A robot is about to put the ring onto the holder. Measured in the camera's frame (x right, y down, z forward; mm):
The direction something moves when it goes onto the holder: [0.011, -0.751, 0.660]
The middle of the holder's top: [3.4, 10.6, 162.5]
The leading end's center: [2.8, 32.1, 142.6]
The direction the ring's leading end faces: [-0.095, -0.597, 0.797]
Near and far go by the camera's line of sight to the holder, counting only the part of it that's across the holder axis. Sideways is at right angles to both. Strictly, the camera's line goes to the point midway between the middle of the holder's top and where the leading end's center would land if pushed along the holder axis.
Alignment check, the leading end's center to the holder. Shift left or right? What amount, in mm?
0 mm
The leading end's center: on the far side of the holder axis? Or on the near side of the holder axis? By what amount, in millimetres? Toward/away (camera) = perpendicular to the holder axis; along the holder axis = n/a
near side, 1 mm
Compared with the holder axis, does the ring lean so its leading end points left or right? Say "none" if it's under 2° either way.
left
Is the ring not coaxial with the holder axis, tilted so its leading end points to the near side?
no
